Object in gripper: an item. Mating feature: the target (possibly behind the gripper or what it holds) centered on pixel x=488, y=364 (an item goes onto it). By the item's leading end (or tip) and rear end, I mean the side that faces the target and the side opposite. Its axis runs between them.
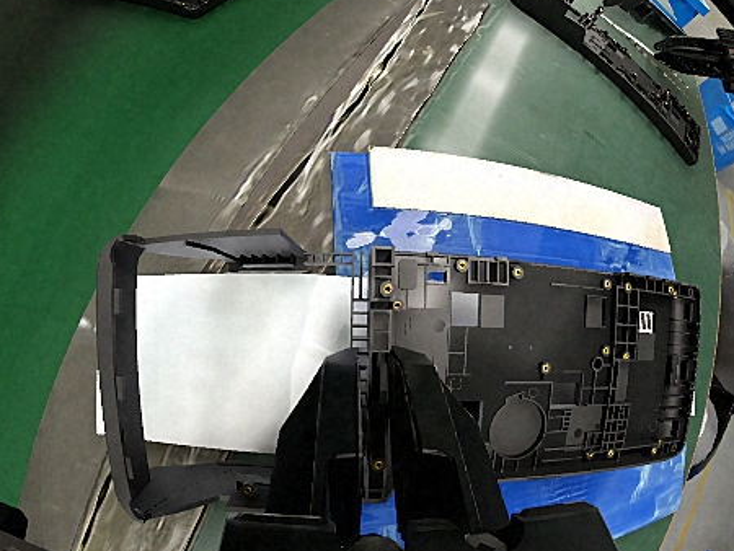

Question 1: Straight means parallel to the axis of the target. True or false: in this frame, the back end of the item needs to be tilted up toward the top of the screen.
True
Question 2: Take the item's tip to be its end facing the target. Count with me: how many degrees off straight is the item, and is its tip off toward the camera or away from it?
8 degrees, away from the camera.
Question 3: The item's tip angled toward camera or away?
away
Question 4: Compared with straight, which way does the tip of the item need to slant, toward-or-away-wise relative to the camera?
Toward the camera
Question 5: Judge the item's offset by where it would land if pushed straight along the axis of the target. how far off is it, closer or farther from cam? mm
closer, 6.4 mm
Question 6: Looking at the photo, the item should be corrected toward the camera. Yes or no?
No
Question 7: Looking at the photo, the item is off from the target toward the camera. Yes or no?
Yes
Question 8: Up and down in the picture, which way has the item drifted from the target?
Down
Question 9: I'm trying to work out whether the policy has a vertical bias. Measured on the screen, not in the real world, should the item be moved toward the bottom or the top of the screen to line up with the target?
Top
